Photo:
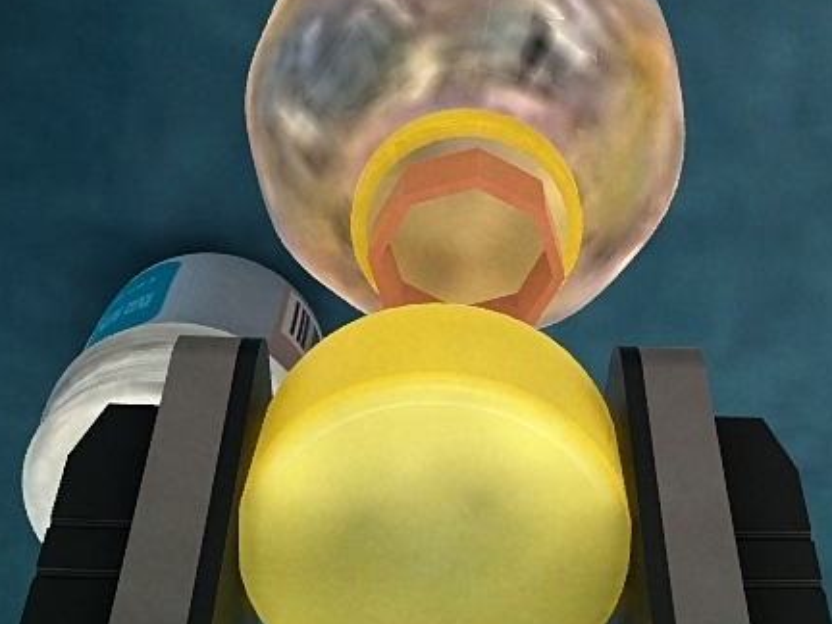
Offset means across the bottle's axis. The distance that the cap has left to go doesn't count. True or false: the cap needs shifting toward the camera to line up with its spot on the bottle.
False
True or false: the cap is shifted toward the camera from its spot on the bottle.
True
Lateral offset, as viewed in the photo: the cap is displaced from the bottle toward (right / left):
Left
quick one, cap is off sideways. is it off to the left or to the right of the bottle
to the left
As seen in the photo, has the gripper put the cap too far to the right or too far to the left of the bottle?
It has put it too far to the left.
